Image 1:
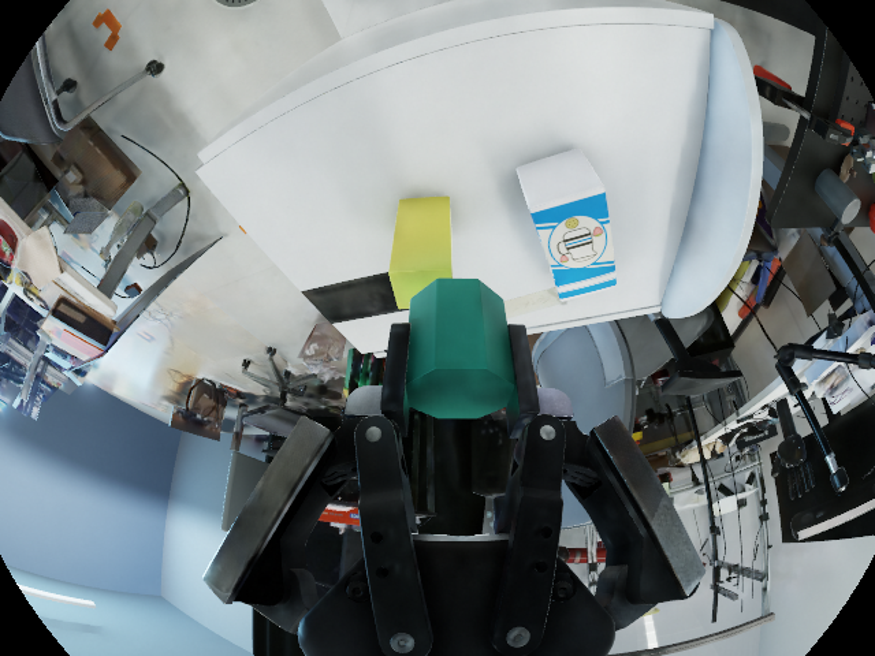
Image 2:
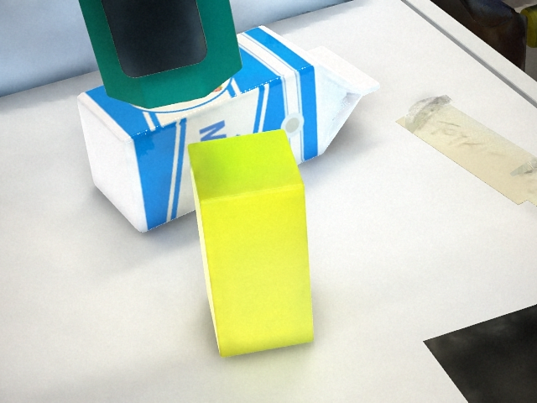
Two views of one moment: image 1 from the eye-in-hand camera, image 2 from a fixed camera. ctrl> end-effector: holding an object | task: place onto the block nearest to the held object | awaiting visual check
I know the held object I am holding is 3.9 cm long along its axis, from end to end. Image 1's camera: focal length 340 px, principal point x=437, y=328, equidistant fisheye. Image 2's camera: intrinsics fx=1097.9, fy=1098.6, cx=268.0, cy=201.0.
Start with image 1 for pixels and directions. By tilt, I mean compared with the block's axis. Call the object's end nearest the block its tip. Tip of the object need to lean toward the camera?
Yes

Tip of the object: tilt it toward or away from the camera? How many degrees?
Toward, 5°

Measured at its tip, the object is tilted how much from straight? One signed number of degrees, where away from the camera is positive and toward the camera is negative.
+5°

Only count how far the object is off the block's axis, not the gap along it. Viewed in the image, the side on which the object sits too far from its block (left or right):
Right

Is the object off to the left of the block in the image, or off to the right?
It's off to the right.

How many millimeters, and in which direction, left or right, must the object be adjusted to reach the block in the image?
15 mm, left

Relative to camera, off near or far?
Near
